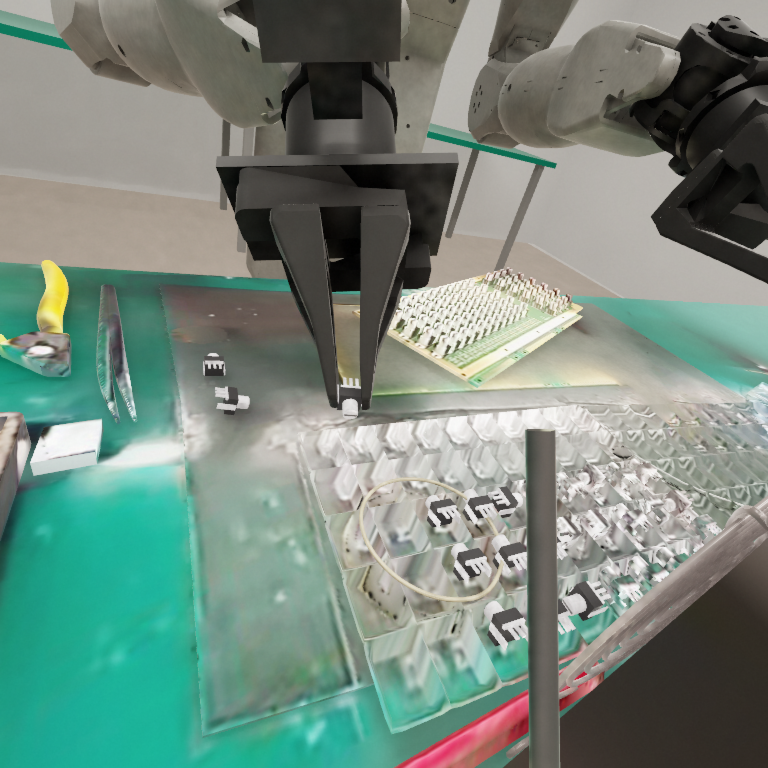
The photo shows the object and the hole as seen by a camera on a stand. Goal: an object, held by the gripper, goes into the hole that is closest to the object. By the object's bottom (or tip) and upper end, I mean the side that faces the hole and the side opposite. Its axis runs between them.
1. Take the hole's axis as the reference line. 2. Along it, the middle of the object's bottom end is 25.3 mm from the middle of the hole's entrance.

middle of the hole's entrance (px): x=323, y=449
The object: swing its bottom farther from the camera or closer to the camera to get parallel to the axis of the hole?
closer
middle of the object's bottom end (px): x=347, y=406
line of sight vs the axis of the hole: 47 degrees
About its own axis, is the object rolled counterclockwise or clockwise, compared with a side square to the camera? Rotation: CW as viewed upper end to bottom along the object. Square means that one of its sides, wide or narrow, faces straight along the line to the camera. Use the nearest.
counterclockwise
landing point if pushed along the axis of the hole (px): x=337, y=449
